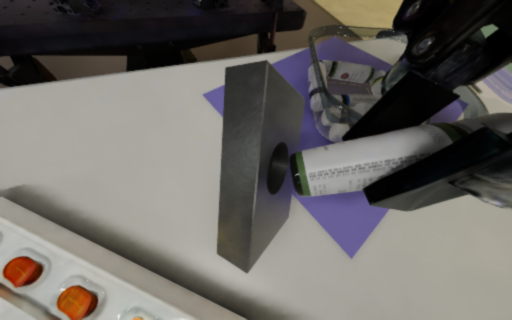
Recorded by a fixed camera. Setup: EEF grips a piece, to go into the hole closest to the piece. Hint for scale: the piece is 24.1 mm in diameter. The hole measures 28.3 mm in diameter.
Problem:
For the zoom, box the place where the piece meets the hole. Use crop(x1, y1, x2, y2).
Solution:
crop(212, 20, 512, 320)
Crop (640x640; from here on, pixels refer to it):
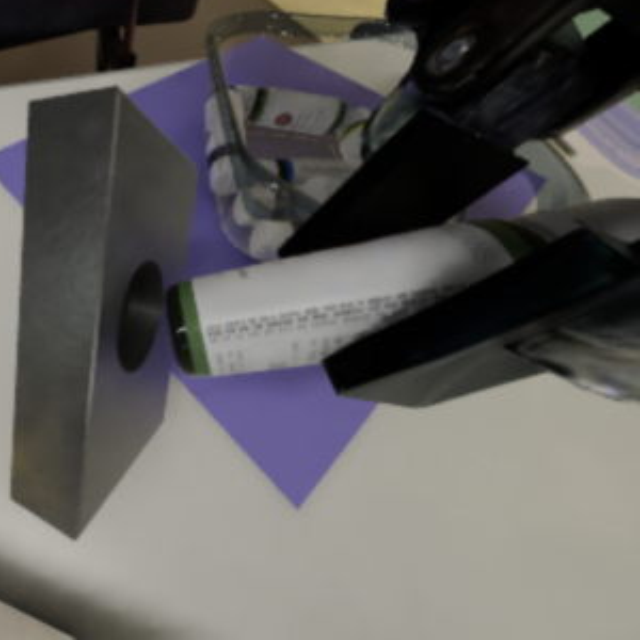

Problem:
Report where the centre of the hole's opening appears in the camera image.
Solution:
x=143, y=317

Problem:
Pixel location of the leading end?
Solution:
x=173, y=331

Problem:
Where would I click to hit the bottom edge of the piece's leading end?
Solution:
x=182, y=376

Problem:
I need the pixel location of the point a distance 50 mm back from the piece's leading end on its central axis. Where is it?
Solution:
x=419, y=289

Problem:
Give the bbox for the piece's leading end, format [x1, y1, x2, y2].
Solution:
[162, 287, 182, 376]

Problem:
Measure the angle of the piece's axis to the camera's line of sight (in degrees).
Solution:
84°

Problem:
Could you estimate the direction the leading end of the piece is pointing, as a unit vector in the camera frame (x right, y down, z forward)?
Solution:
[-0.93, 0.20, 0.31]

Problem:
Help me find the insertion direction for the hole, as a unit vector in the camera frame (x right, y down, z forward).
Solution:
[-0.86, -0.17, 0.49]

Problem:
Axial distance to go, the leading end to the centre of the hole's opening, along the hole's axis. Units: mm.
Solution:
6.7 mm

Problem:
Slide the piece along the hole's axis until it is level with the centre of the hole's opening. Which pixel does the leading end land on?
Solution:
x=148, y=325

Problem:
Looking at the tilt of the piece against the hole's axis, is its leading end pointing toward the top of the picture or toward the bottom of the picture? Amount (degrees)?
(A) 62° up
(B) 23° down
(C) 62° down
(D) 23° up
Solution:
B

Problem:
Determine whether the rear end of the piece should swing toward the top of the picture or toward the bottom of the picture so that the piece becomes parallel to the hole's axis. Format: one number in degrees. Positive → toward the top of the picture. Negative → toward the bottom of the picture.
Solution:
-23

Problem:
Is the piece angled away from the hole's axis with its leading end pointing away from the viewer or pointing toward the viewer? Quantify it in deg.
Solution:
Toward, 9°

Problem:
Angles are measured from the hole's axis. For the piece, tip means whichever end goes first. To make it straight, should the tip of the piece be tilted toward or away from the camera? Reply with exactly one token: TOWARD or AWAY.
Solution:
AWAY

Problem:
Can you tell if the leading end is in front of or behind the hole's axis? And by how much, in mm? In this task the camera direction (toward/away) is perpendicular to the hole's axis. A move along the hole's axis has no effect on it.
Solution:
Behind, 5.4 mm
